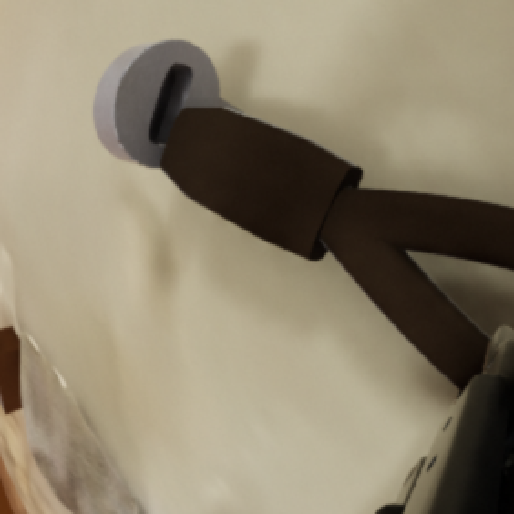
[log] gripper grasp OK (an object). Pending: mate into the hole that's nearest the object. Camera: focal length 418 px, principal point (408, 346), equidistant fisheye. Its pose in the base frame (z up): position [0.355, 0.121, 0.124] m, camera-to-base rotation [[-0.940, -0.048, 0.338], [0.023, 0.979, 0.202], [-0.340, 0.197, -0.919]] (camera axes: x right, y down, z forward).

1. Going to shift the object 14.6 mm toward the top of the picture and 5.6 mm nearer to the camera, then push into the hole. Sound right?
No. Tilt the object's tail end 7.0° toward the top of the picture and 3.9° nearer to the camera, pivoting on its leading end. Then make that move, and guide it straight in.

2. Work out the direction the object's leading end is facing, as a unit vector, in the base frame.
[0.88, -0.46, 0.08]

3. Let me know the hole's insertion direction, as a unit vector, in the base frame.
[0.93, -0.36, 0.00]

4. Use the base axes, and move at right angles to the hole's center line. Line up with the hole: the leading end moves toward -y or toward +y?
-y

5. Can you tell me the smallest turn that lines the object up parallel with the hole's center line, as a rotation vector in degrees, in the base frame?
[2, 4, 7]

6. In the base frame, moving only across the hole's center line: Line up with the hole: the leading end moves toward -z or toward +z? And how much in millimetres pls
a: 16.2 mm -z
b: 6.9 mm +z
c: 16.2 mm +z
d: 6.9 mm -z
b
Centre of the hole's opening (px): (170, 104)
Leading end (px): (179, 140)
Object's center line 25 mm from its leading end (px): (218, 156)
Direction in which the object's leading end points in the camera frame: [-0.87, -0.48, 0.13]
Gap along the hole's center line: 4.2 mm
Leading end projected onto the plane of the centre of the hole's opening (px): (173, 139)
